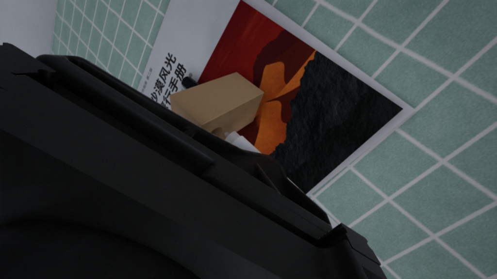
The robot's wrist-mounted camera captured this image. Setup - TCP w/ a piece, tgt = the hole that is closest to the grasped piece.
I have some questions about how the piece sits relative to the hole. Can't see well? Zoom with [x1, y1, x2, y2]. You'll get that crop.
[180, 80, 280, 180]
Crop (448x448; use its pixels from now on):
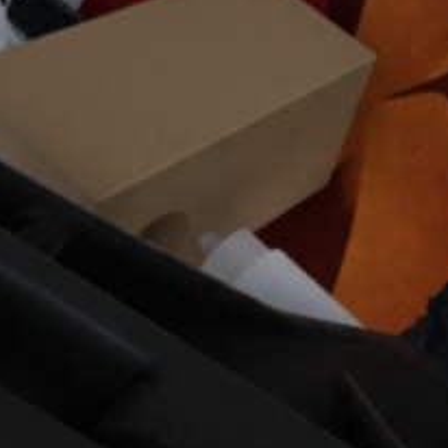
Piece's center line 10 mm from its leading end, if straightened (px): [238, 267]
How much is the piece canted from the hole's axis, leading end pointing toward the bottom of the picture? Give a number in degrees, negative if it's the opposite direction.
-1
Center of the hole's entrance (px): [155, 246]
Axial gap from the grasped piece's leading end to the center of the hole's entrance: 0.003 m
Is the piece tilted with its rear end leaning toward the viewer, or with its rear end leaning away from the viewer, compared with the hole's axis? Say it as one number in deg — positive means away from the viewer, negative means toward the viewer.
4
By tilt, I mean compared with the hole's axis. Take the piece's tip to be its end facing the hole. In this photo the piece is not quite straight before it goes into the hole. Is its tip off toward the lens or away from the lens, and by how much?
Toward the lens, 4°
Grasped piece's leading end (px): [201, 233]
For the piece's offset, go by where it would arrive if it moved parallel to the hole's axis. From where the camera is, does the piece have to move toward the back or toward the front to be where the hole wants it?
front
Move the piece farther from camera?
No
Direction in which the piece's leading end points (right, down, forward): [-0.72, -0.66, 0.22]
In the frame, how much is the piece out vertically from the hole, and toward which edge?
8 mm, toward the top edge
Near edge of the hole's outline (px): [138, 233]
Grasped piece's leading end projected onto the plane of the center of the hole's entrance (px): [190, 223]
